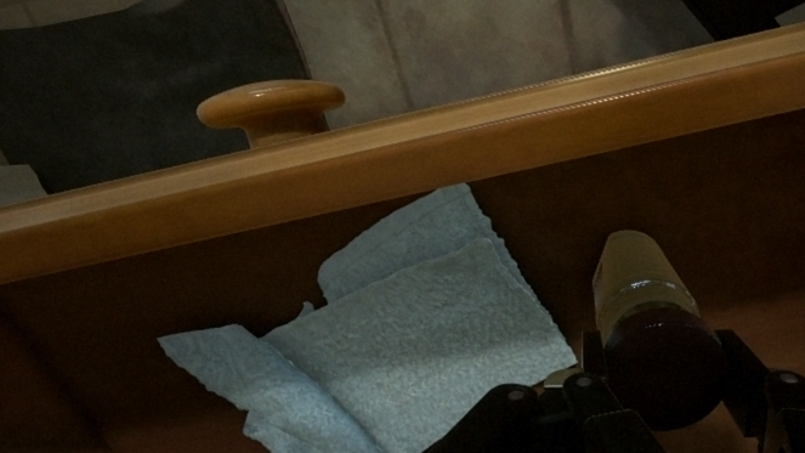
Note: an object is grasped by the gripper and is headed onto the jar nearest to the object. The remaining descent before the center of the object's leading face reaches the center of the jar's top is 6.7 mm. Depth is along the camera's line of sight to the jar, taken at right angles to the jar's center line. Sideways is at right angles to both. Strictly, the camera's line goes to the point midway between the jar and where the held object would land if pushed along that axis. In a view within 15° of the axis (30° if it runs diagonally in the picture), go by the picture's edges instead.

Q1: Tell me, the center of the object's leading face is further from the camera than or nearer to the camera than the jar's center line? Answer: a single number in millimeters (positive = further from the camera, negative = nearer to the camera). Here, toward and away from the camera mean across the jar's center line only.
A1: 4.2
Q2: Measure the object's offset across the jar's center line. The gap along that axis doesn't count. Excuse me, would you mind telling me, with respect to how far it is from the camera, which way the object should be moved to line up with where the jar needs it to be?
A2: Nearer the camera
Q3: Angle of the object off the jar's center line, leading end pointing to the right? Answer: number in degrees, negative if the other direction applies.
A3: 1
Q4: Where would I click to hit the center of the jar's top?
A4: [654, 342]
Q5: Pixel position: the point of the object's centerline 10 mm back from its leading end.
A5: [664, 377]
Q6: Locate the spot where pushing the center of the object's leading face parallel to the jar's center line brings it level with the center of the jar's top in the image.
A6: [656, 351]
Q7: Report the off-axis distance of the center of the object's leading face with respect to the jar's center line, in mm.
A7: 4.3 mm
